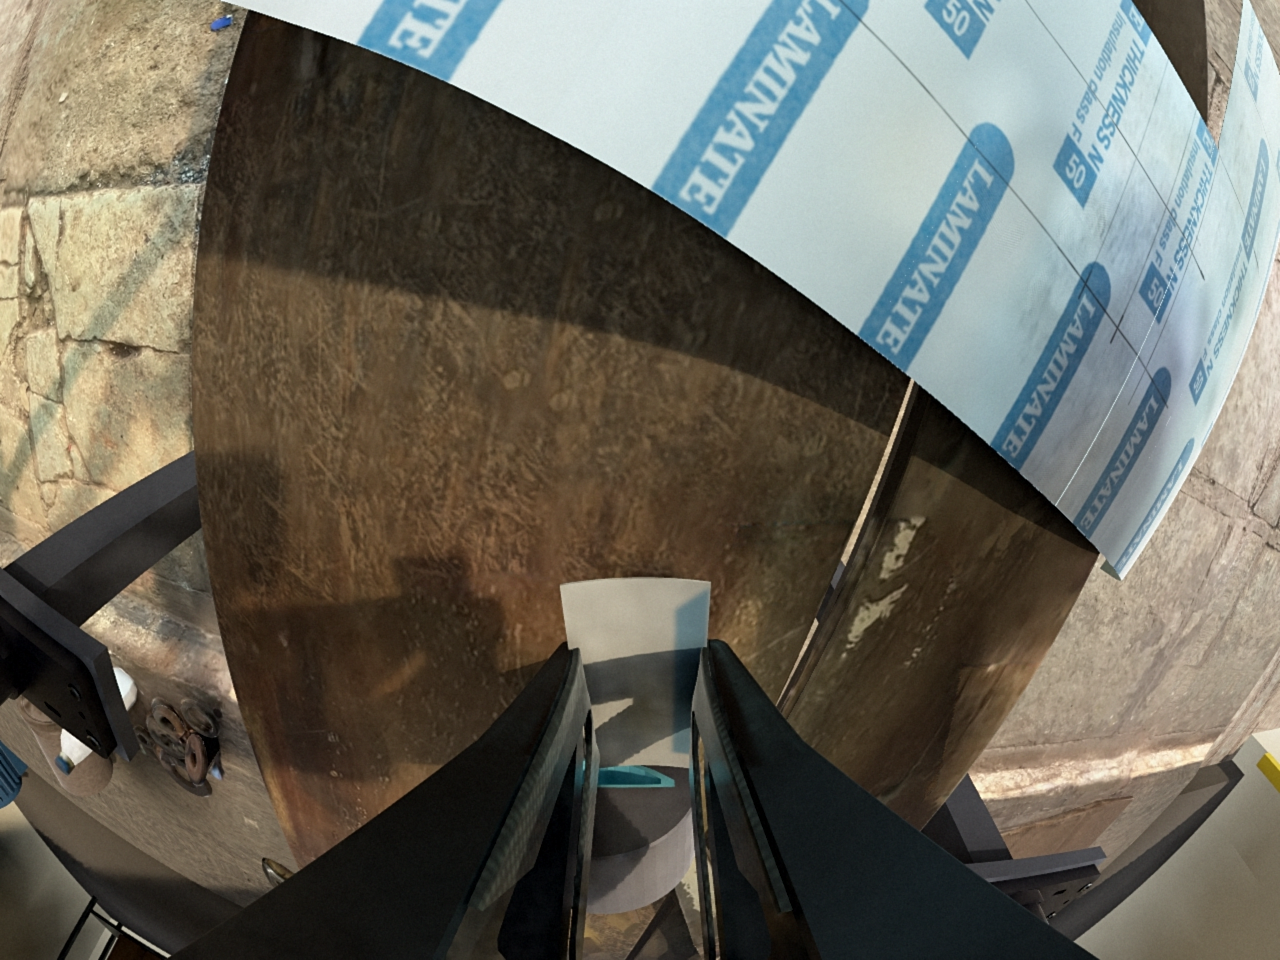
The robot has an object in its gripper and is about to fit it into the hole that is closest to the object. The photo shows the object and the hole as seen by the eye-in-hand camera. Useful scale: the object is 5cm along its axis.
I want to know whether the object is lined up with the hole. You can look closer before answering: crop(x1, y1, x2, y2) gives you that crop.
crop(420, 510, 870, 960)
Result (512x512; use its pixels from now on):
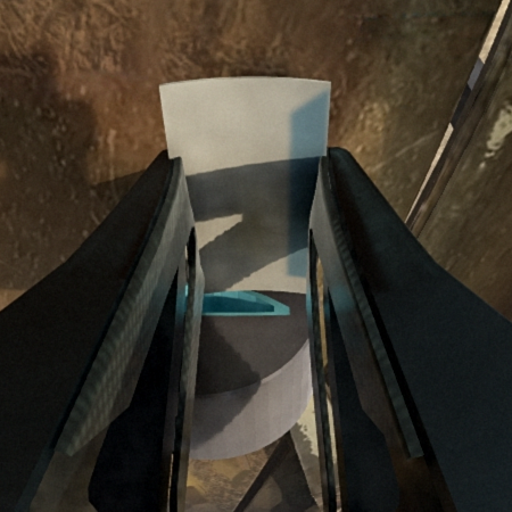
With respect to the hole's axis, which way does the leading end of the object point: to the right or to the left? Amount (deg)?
0 degrees
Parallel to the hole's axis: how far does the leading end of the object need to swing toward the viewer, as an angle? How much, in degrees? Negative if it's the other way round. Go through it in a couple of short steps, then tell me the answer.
If it were straight, the object would be seen about 40° from end-on
It's seen about 33° from end-on
Its tail end leans 40 - 33 = 7° toward the viewer, so its leading end points away from the viewer
Answer: 7
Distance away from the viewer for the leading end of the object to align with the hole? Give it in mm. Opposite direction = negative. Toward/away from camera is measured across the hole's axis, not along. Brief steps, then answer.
Leading end at [253, 292], hole at [200, 298]
Gap along the axis ≈ 4.6 mm
Pushed straight in, it lands at [253, 307]
Its miss has a component of 13.4 px toward the viewer
Scale that way ≈ 3.97 px/mm
Offset = 13.4 / 3.97 = 3.4 mm
Answer: 3.4
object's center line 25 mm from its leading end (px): [249, 206]
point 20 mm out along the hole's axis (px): [191, 226]
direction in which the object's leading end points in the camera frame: [0.02, 0.89, 0.46]
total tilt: 6 degrees
